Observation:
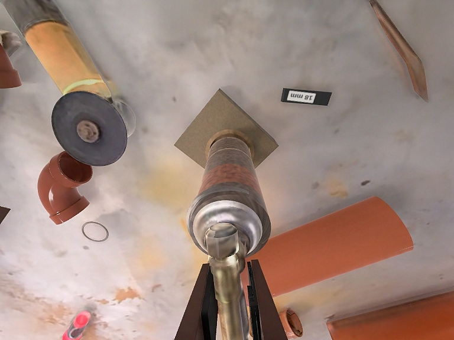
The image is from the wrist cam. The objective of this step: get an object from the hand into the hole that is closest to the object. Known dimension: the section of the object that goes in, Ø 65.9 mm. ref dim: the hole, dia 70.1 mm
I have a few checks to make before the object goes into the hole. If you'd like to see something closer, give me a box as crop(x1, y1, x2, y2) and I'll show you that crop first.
crop(90, 50, 320, 280)
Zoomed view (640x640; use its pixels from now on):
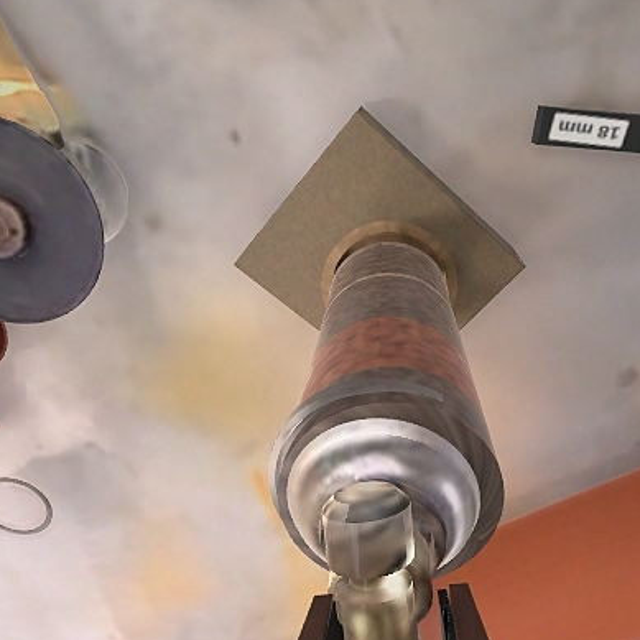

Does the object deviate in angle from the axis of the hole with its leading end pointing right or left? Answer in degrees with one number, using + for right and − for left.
0

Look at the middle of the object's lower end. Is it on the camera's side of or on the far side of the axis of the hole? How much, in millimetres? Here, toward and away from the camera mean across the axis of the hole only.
camera's side, 6.1 mm

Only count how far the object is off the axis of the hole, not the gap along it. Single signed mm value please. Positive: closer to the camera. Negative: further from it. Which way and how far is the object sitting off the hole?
6.1
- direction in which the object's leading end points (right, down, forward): [0.01, -0.39, 0.92]
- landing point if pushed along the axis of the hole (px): (388, 278)
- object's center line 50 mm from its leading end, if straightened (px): (388, 338)

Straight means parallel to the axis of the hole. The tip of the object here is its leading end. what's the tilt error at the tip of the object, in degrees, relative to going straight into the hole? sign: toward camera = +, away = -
-2°

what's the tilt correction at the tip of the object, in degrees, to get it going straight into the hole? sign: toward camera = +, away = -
+2°
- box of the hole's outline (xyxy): [332, 231, 446, 339]
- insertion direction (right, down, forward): [0.01, -0.42, 0.91]
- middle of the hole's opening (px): (389, 287)
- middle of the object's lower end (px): (388, 299)
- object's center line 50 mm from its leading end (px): (389, 335)
